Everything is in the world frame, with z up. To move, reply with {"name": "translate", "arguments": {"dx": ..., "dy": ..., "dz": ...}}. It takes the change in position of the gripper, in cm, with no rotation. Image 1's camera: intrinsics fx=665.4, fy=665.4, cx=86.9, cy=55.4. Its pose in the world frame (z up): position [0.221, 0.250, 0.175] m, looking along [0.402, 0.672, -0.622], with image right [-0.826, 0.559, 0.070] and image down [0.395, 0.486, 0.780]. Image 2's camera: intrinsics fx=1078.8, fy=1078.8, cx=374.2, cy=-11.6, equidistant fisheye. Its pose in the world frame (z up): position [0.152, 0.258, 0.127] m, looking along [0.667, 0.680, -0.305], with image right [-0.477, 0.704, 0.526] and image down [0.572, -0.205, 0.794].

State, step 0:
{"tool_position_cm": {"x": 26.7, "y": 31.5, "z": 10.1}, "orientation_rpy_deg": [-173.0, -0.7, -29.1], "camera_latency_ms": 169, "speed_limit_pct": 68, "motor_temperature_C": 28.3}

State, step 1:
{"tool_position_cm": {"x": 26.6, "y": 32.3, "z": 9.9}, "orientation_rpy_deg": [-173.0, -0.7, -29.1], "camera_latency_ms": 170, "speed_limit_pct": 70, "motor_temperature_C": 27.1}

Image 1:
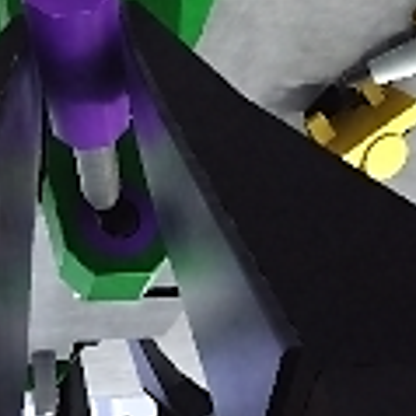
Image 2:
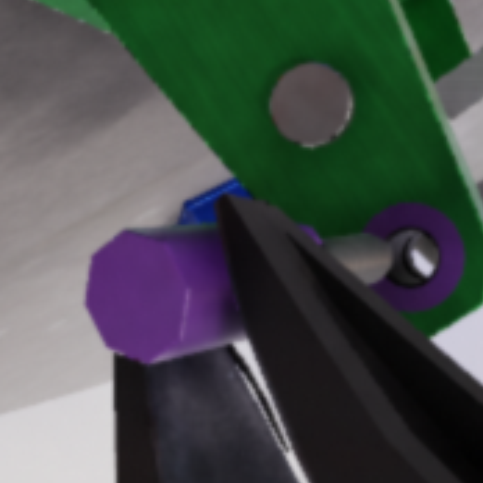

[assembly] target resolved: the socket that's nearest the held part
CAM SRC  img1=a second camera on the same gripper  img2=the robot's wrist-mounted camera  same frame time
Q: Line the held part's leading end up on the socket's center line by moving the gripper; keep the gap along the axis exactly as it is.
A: {"name": "translate", "arguments": {"dx": -0.3, "dy": 0.2, "dz": 0.3}}
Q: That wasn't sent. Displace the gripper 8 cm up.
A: {"name": "translate", "arguments": {"dx": 0.0, "dy": 0.0, "dz": 8.0}}
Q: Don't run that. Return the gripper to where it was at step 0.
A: {"name": "translate", "arguments": {"dx": 0.1, "dy": -0.8, "dz": 0.2}}
